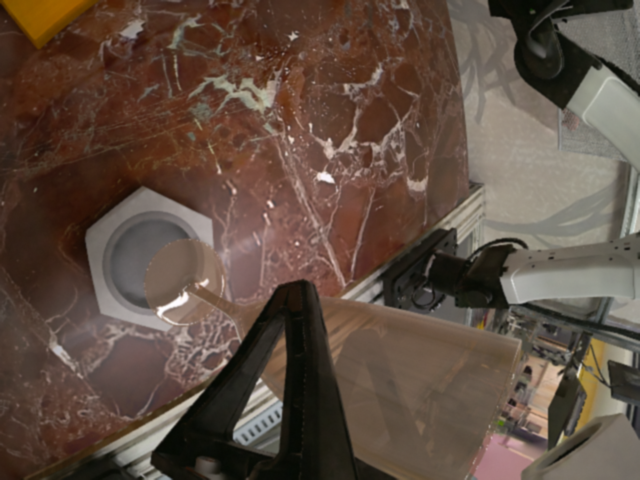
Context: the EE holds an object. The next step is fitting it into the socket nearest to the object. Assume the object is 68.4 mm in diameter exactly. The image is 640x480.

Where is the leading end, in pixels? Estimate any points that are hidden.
[186, 283]
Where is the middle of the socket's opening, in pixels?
[154, 265]
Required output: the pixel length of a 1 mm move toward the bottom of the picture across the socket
1.3
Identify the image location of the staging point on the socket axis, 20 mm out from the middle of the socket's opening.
[160, 274]
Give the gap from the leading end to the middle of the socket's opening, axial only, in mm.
7 mm
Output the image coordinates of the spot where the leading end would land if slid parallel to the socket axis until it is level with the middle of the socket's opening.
[184, 280]
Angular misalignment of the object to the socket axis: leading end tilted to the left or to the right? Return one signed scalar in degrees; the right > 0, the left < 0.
-6
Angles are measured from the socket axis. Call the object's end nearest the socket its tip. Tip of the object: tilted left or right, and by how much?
Left by 6°
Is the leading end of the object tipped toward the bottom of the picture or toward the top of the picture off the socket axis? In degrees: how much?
Down, 5°
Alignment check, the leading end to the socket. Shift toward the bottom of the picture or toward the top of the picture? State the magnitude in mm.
Up, 17 mm
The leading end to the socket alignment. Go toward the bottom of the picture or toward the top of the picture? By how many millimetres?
Up, 17 mm
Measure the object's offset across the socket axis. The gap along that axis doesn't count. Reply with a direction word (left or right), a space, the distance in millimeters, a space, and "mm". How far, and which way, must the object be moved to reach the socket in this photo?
left 21 mm
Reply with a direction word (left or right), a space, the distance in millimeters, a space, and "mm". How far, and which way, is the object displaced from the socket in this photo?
right 21 mm
